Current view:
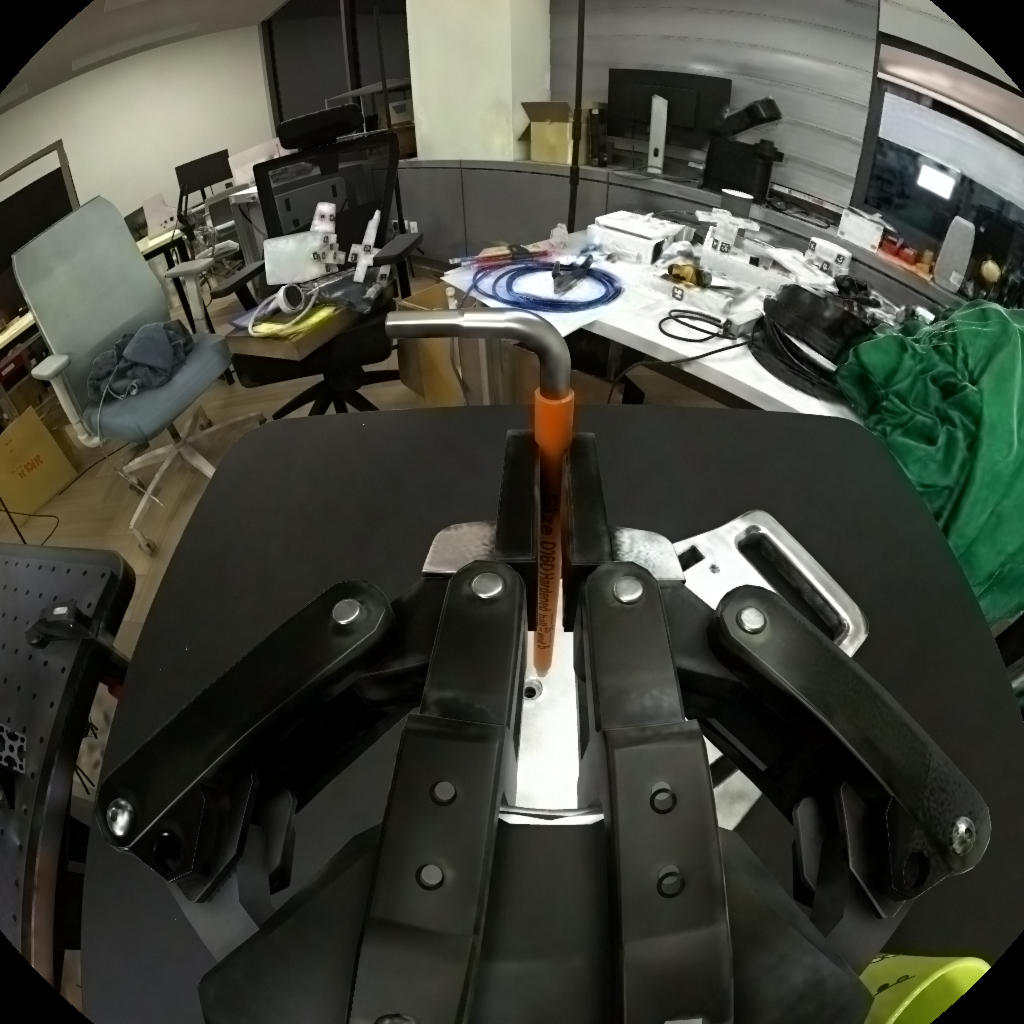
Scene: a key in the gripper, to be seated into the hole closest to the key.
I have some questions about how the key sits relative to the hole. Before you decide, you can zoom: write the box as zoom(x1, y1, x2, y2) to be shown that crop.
zoom(480, 620, 590, 730)
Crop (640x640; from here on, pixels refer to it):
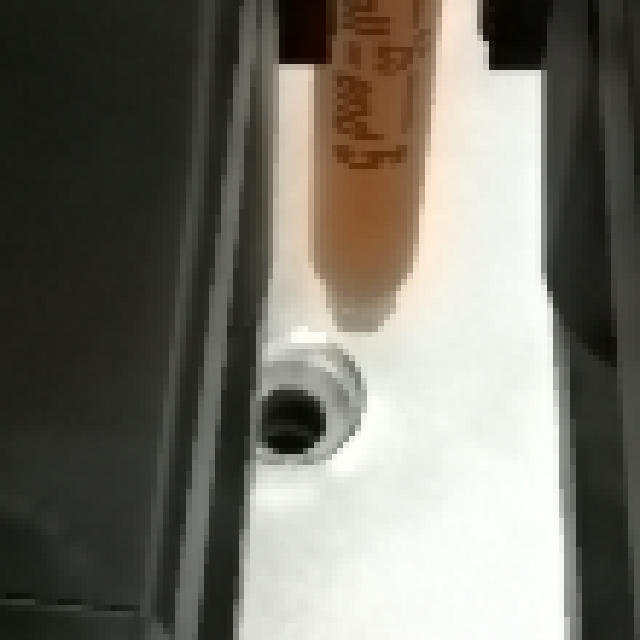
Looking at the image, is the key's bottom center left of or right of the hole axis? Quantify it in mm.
5.0 mm right
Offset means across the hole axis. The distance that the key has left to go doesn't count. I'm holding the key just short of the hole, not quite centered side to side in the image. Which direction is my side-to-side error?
Rightward.
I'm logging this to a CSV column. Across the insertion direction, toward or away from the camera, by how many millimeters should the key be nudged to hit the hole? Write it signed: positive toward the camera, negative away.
-4.5
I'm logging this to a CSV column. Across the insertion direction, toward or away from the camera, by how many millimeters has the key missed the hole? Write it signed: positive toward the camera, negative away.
4.5
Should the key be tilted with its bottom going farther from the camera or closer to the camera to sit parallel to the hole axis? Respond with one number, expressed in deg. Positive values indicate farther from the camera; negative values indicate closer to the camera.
1
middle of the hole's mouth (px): [290, 397]
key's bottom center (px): [359, 309]
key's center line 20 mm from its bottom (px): [365, 205]
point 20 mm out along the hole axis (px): [294, 320]
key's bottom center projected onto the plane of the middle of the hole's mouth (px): [344, 448]
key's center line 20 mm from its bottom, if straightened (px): [370, 208]
